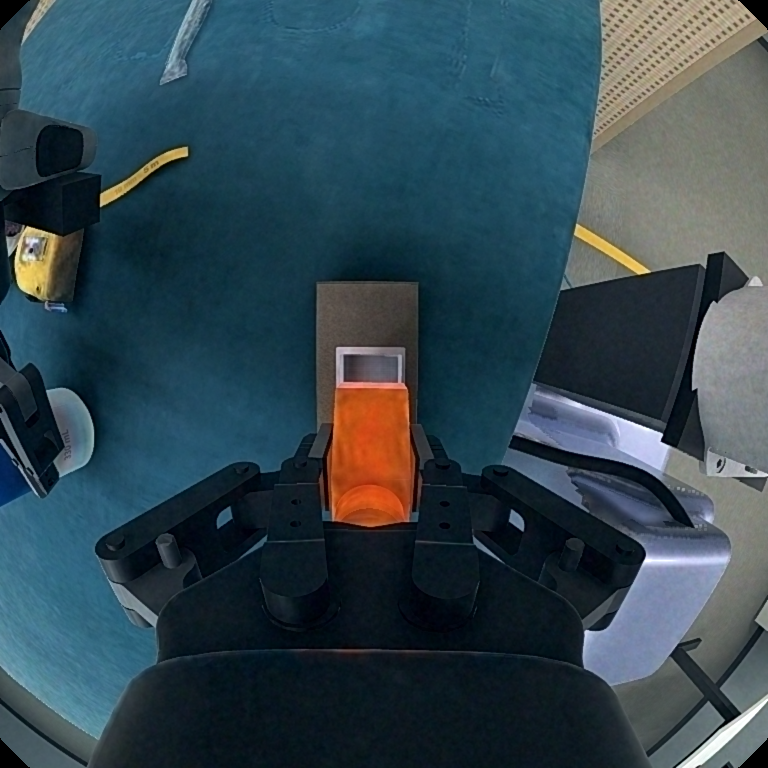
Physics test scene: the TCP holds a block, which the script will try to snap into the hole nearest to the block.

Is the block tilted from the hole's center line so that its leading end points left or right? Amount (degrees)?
0°
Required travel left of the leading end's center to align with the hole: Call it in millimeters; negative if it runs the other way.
+0.3
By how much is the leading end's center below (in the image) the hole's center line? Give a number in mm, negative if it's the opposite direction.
+11.8
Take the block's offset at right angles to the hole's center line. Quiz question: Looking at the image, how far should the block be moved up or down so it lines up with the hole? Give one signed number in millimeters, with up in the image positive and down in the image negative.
+11.8 mm
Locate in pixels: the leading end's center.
(371, 446)
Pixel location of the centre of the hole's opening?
(370, 416)
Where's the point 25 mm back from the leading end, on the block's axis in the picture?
(371, 464)
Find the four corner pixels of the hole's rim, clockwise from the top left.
(339, 354), (401, 354), (399, 474), (341, 474)
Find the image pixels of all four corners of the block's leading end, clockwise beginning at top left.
(340, 382), (403, 382), (400, 504), (341, 503)
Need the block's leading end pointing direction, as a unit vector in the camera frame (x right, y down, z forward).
[-0.03, -0.12, 0.99]
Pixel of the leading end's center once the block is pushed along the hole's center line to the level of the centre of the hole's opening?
(371, 439)
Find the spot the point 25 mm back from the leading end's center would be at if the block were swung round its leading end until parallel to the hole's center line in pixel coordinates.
(371, 464)
